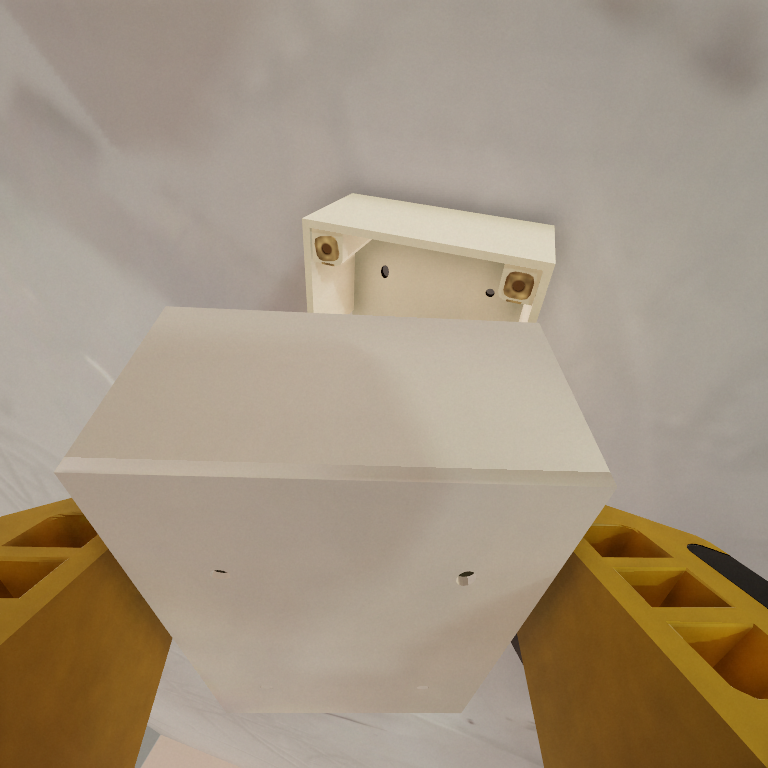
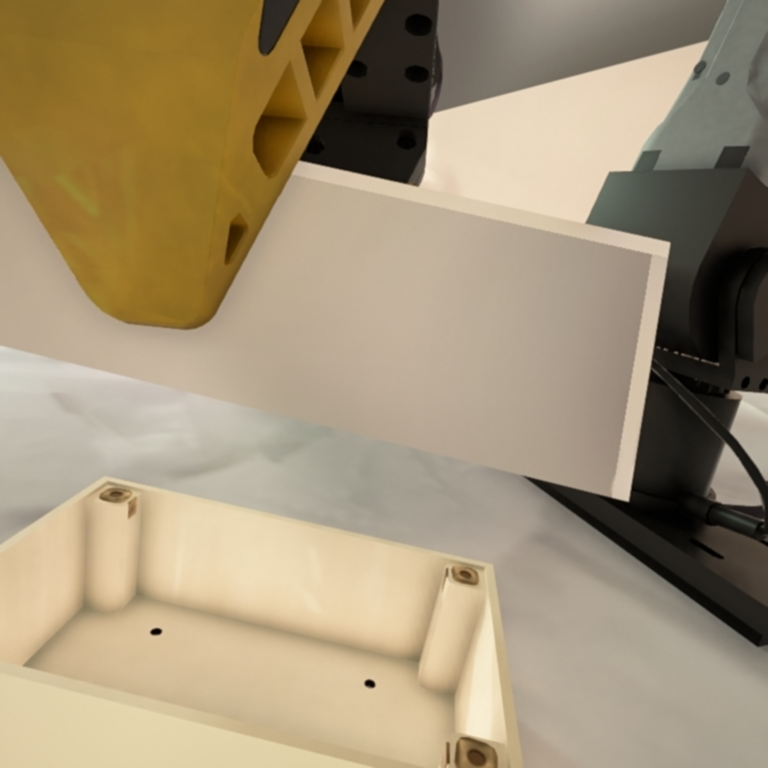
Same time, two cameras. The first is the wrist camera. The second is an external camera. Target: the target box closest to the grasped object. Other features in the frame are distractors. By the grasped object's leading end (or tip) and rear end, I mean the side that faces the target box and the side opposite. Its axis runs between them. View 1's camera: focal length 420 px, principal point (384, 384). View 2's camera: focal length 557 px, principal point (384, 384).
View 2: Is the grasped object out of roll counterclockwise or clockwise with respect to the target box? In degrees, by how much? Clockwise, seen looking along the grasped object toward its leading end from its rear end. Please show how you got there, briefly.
Across its leading end, its midline runs from (17, 348) to (557, 482)
Matched to the target box, that would run from (17, 348) to (557, 482)
So it's rolled about 0°
Answer: 0 degrees
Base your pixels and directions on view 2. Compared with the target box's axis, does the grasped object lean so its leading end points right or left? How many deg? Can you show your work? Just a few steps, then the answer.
Leading end at (279, 413)
30 mm back along its center line: (317, 268)
If it were straight, that would be at (302, 259)
The difference has a component of 17.4 px right
At about 5.28 px/mm, that's 17.4 / 5.28 = 3.3 mm
Its rear end leans asin(3.3 / 30) = 6° that way, so its leading end points left
Answer: 6 degrees left
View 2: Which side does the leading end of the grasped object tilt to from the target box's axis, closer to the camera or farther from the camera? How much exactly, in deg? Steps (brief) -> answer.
If it were straight, the grasped object would be seen about 71° from end-on
It's seen about 90° from end-on
Its rear end leans 90 - 71 = 19° farther from the camera, so its leading end points closer to the camera
Answer: 19 degrees closer
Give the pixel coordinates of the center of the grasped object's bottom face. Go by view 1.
(353, 494)
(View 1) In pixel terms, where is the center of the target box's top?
(401, 400)
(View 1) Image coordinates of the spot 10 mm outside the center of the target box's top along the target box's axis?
(392, 419)
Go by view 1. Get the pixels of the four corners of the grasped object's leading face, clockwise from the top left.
(165, 306), (539, 322), (446, 588), (253, 586)
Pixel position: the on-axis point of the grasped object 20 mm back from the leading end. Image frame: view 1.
(349, 568)
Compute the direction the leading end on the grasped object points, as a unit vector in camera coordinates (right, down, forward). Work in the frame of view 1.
[-0.01, -0.65, 0.76]
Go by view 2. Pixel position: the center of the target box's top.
(253, 591)
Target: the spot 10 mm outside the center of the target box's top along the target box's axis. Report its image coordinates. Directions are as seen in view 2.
(259, 551)
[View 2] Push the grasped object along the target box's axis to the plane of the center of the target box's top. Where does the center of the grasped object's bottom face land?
(252, 594)
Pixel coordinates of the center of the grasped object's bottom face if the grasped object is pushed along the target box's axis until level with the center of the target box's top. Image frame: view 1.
(398, 400)
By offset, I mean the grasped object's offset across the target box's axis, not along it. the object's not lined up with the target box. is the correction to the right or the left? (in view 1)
to the right
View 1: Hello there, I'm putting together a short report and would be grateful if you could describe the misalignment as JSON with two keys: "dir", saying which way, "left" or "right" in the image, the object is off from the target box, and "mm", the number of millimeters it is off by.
{"dir": "left", "mm": 0.8}
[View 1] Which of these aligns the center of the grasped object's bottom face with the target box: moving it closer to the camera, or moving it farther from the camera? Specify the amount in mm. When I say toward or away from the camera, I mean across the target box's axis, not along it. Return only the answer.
0.4 mm closer
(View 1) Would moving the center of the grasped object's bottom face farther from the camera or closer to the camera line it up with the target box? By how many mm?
0.4 mm closer
